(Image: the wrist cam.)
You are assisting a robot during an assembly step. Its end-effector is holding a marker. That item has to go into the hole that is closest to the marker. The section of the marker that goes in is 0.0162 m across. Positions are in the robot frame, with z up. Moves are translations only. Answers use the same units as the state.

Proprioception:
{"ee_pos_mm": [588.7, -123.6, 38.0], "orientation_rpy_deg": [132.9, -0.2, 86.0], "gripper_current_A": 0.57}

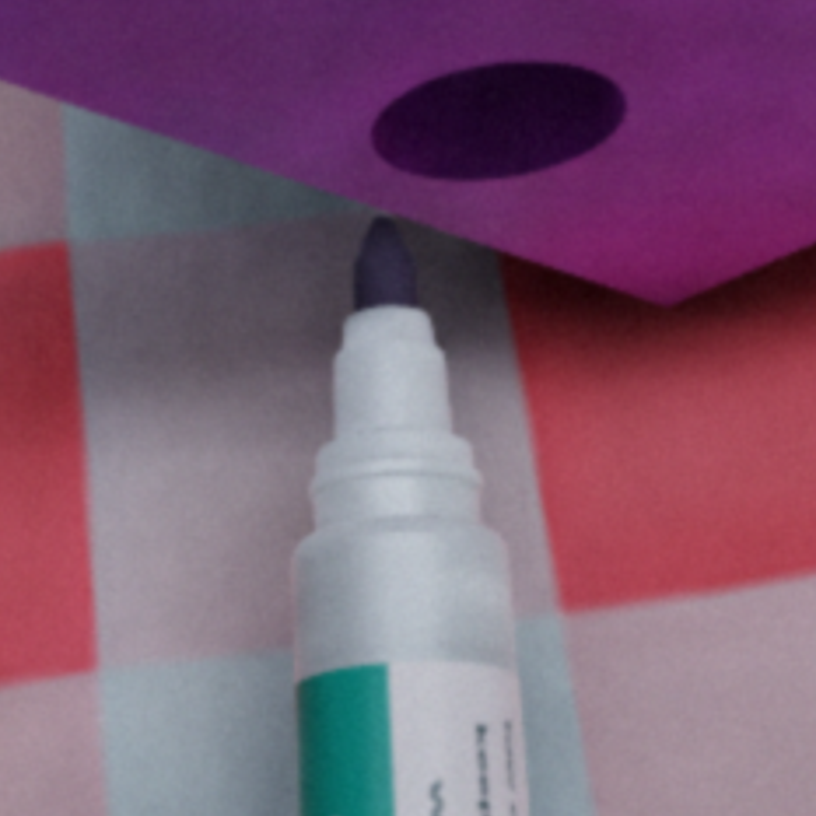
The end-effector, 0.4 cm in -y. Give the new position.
[588.7, -127.6, 38.0]
